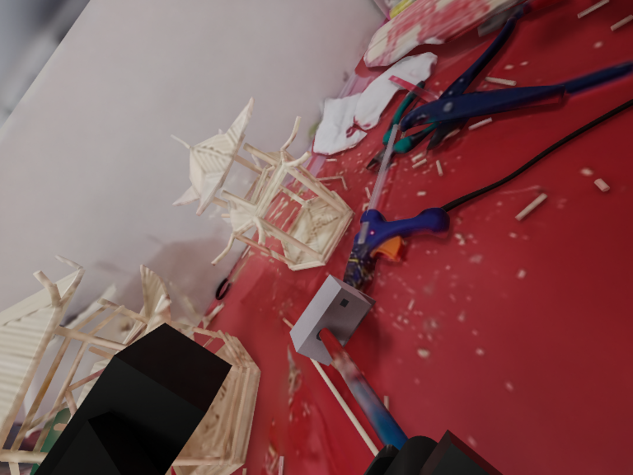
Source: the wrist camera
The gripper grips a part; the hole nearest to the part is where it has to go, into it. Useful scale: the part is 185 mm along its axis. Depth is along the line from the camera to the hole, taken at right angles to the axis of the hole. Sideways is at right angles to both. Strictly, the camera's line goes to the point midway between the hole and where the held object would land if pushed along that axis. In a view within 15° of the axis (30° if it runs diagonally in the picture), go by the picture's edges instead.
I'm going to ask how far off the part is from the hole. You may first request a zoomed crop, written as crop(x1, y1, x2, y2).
crop(290, 300, 390, 400)
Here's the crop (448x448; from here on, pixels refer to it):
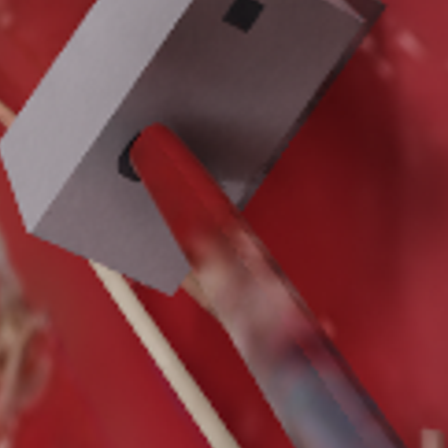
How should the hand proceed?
Tilt the part's back end 4.1° left and 4.6° closer to the camera, pivoting on its leading end. Shift the part 2.1 mm left and 4.3 mm farther from the camera. Then guide it straight in.
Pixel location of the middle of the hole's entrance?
(144, 155)
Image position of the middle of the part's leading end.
(151, 145)
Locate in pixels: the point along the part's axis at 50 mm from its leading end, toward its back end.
(277, 329)
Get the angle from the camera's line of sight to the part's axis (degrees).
42.4°
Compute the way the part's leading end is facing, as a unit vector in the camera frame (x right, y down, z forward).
[-0.37, -0.27, 0.89]
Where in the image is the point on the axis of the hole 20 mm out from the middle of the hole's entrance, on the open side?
(177, 217)
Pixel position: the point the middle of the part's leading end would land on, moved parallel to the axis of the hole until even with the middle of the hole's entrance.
(145, 133)
